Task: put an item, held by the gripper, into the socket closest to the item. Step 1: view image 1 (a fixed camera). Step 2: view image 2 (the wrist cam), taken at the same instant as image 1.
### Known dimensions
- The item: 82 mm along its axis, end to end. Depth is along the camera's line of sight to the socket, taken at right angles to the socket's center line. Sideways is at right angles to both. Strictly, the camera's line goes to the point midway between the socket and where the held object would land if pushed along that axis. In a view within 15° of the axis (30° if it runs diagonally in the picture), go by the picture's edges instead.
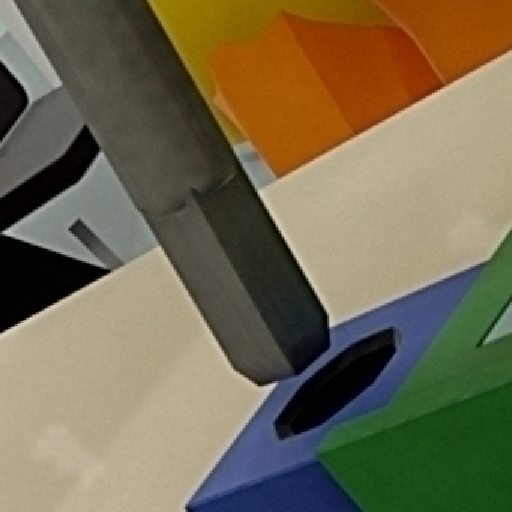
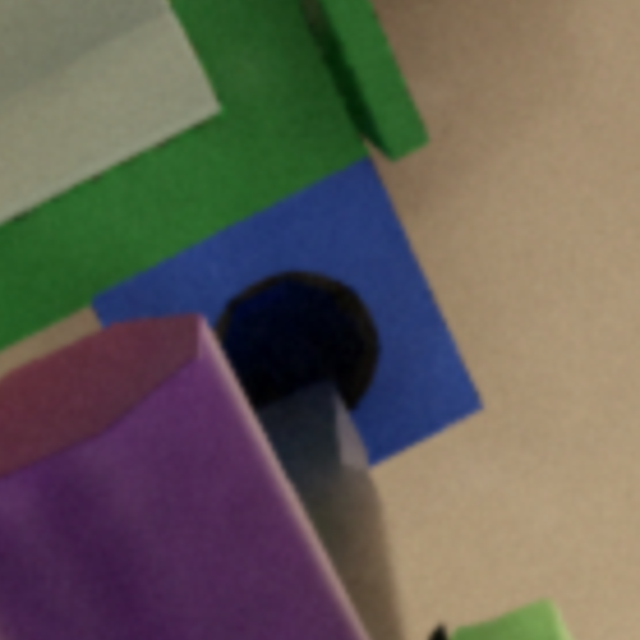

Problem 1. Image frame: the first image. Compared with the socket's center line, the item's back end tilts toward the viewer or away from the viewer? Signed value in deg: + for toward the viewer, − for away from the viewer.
-3

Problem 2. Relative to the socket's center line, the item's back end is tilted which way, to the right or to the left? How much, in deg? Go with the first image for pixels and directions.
10° right

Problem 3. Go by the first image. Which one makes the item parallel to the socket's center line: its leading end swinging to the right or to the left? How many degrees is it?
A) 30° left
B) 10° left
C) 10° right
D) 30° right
C

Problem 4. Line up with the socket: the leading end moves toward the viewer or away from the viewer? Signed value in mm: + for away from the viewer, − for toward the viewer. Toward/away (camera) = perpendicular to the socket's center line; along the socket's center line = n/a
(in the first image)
-5.2

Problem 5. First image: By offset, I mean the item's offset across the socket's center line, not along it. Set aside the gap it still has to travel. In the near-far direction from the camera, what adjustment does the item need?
Move it nearer the camera.

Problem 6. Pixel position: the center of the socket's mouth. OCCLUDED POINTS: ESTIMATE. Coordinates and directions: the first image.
(337, 383)

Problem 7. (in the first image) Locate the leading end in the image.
(295, 367)

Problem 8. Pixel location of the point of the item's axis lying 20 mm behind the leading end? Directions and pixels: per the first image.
(195, 195)

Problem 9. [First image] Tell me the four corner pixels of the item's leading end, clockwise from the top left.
(252, 392), (292, 357), (339, 342), (299, 378)

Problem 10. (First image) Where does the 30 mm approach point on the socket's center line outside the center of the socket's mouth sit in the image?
(142, 151)

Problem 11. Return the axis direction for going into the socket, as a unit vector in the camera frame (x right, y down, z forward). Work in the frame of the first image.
[0.63, 0.73, 0.28]

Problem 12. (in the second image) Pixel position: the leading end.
(307, 421)

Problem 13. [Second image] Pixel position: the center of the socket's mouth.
(294, 355)

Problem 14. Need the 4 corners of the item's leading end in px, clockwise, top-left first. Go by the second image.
(256, 404), (326, 373), (357, 437), (288, 468)

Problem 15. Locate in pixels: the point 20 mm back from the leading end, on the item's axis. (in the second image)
(315, 512)

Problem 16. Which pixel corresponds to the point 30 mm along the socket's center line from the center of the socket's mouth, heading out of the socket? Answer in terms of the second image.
(374, 483)

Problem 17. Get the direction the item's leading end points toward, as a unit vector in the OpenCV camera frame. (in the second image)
[-0.07, -0.38, 0.92]

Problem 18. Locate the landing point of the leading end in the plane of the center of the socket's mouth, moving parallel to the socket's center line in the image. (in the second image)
(301, 411)

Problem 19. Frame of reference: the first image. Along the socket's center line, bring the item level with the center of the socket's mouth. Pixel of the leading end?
(311, 386)

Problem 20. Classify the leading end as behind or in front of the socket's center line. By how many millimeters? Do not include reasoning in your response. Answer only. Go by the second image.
5.2 mm behind

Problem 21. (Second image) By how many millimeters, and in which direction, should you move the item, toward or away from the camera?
5.2 mm toward the camera
